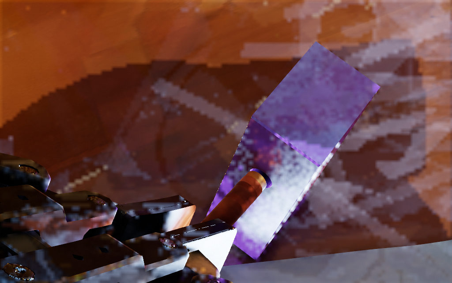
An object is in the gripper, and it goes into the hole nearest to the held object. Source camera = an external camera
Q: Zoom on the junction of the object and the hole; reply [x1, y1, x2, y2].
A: [200, 140, 300, 240]
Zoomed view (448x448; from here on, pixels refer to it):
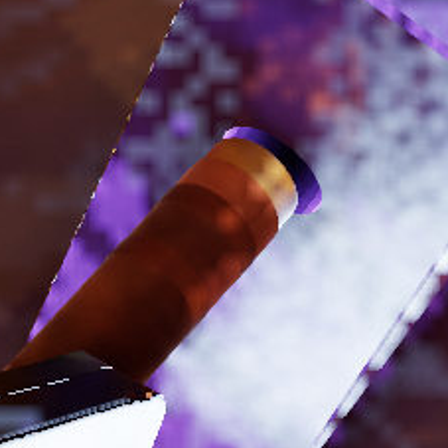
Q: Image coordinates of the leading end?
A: [257, 175]
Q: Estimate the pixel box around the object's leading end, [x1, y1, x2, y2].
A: [215, 134, 299, 215]
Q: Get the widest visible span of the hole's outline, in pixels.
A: 120
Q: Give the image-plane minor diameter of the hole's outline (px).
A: 58
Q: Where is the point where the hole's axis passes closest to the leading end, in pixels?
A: [256, 190]
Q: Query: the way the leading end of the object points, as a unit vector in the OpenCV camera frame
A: [0.59, -0.59, 0.55]
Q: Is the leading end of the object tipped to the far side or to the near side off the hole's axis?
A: Far side
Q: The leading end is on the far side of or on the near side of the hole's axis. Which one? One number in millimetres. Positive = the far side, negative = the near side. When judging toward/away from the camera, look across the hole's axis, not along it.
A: -1.9
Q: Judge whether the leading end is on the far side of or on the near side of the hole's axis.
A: Near side
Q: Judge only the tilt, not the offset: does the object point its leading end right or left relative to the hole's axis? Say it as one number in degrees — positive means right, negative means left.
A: +2.8
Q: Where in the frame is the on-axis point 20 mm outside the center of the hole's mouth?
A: [119, 360]
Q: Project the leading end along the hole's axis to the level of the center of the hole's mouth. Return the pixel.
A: [273, 155]
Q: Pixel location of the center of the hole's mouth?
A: [272, 170]
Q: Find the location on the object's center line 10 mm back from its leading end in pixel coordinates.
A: [179, 261]
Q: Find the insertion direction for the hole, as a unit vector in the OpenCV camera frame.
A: [0.57, -0.66, 0.49]
